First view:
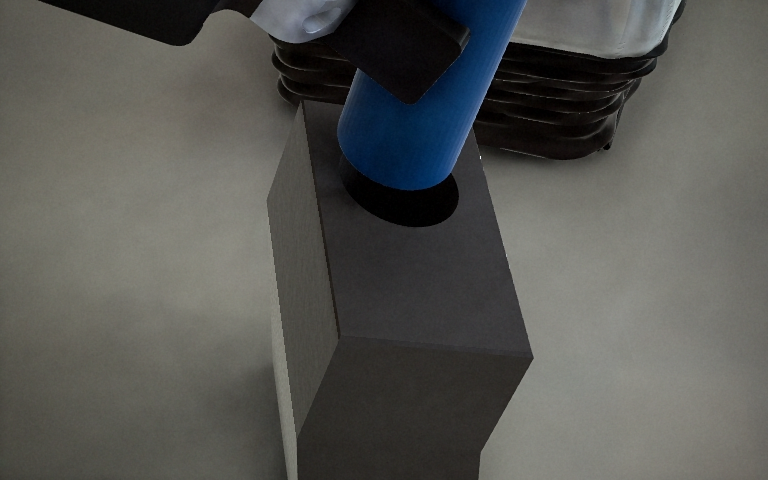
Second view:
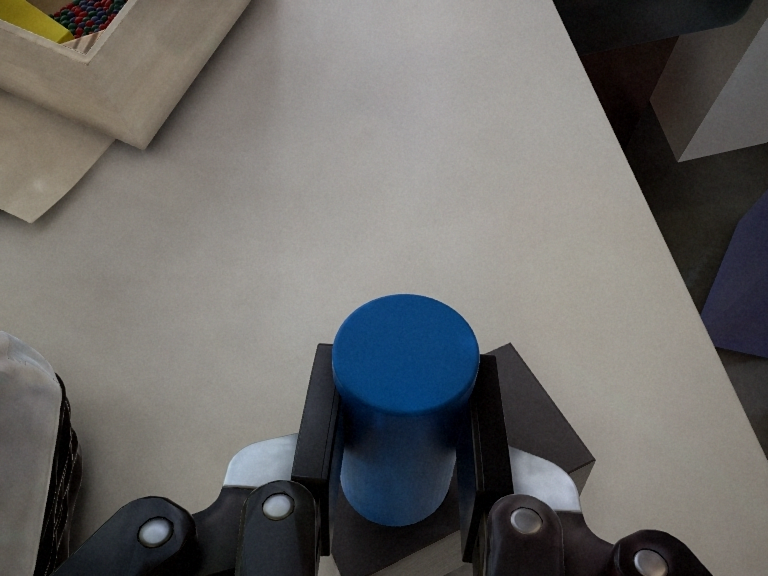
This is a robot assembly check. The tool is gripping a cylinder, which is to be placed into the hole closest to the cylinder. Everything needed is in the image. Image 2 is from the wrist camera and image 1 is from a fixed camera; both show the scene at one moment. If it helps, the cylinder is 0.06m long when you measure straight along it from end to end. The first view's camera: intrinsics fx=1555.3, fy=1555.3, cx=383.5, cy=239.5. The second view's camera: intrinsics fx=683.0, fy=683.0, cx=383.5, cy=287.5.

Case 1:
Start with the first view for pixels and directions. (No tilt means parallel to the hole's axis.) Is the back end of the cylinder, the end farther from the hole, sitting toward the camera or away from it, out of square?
Toward the camera

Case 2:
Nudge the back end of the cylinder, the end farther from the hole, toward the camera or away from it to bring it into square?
Away from it

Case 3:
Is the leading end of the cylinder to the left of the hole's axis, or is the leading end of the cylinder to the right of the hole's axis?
left

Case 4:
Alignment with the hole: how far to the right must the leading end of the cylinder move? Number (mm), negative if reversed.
+4

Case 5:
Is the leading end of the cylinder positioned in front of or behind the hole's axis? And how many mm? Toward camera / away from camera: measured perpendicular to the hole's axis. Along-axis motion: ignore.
1 mm behind

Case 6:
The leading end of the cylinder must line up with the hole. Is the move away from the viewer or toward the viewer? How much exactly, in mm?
1 mm toward
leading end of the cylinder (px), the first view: (395, 144)
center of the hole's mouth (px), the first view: (399, 180)
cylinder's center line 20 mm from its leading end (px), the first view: (420, 83)
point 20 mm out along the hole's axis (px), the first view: (425, 117)
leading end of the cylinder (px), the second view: (395, 473)
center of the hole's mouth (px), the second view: (397, 473)
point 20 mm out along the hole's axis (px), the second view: (395, 441)
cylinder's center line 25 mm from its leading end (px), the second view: (399, 430)
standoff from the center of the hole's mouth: 9 mm
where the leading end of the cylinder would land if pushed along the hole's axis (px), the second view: (396, 486)
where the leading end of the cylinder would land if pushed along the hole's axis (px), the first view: (384, 172)

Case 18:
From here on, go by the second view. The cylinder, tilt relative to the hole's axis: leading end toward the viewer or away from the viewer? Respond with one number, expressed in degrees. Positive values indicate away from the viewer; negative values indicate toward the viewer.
0
